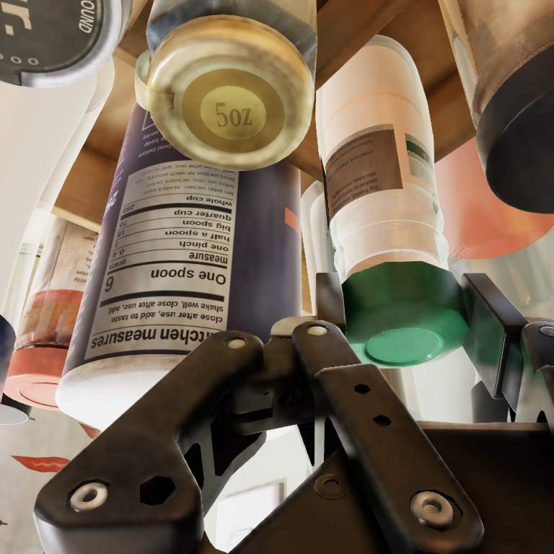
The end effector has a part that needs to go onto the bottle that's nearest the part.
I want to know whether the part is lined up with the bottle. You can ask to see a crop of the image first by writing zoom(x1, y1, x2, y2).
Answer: zoom(330, 210, 530, 410)
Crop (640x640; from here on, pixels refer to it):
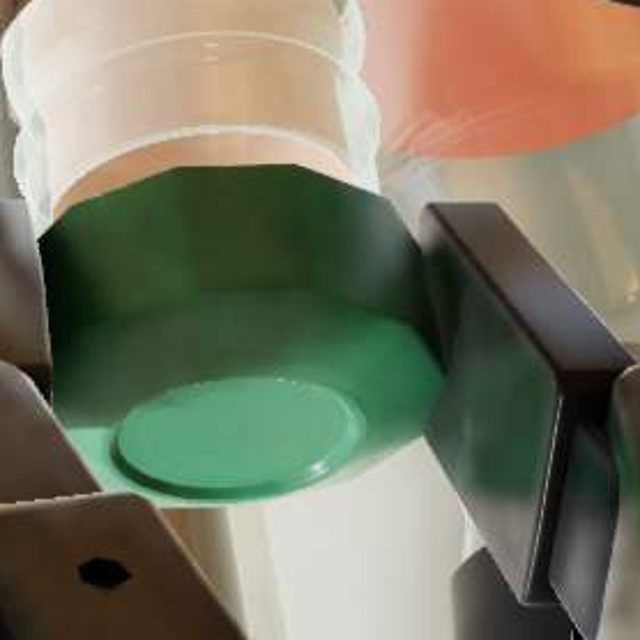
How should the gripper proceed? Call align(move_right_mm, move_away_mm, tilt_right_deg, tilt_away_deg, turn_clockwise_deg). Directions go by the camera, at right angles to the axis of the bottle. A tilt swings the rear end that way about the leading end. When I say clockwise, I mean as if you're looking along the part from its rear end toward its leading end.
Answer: align(0.1, -2.0, -1, 5, 0)
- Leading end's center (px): (210, 289)
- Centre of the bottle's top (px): (202, 223)
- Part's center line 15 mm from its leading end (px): (228, 419)
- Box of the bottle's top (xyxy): [31, 123, 380, 307]
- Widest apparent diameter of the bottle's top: 352 px
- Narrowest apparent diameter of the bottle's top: 182 px
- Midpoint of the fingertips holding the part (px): (212, 289)
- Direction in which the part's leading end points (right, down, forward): [0.02, -0.79, 0.61]
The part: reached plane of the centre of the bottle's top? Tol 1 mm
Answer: No
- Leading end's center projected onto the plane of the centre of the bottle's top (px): (202, 233)
